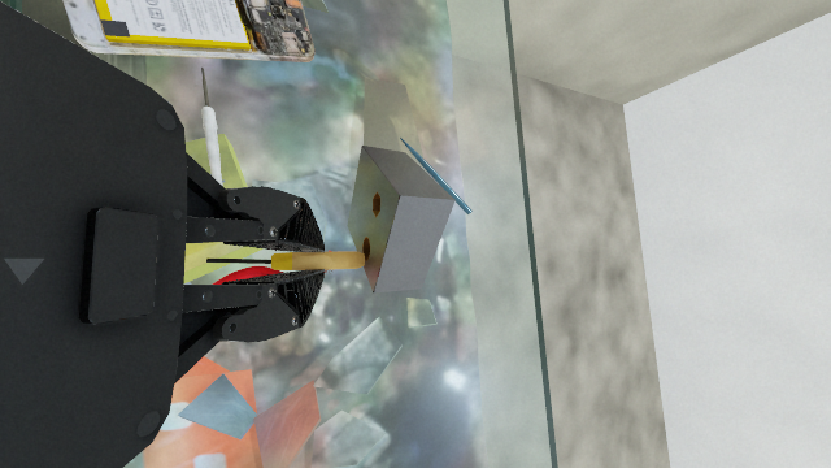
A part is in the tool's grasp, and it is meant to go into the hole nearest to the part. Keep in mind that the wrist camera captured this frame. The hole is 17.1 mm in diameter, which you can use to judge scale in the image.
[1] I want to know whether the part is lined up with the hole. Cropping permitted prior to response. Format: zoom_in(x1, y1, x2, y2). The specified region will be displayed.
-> zoom_in(270, 200, 400, 330)
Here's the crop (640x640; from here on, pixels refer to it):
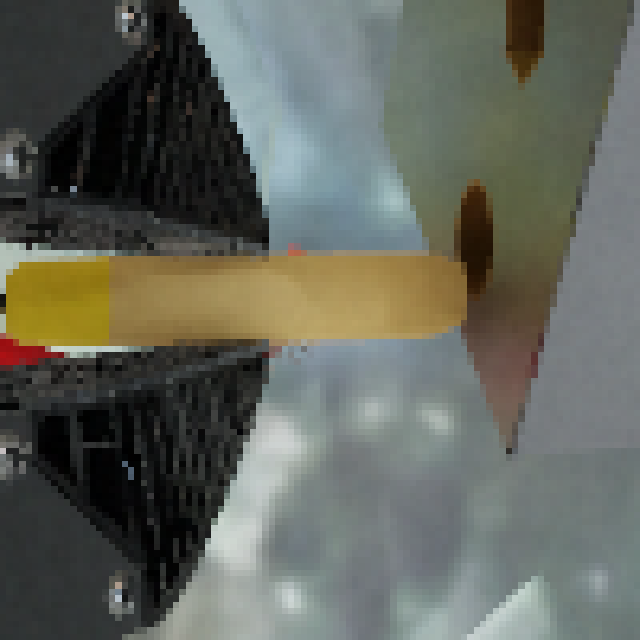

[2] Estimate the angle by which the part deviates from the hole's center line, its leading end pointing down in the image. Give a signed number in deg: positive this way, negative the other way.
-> +1

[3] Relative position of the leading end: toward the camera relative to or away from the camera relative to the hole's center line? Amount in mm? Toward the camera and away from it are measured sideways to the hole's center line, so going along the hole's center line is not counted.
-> Hard to tell from this view: probably between 9.0 mm toward and 4.0 mm away. I'd look again from closer, or from another side.

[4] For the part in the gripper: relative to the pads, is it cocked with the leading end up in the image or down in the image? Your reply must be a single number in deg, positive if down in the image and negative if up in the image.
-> 0
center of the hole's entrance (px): (474, 240)
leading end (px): (457, 294)
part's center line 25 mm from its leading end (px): (291, 297)
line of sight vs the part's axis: 73°
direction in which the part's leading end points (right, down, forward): [0.89, 0.02, 0.46]
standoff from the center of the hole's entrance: 2.0 mm
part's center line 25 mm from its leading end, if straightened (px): (291, 299)
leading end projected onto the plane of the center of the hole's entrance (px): (470, 293)
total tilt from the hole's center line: 1°
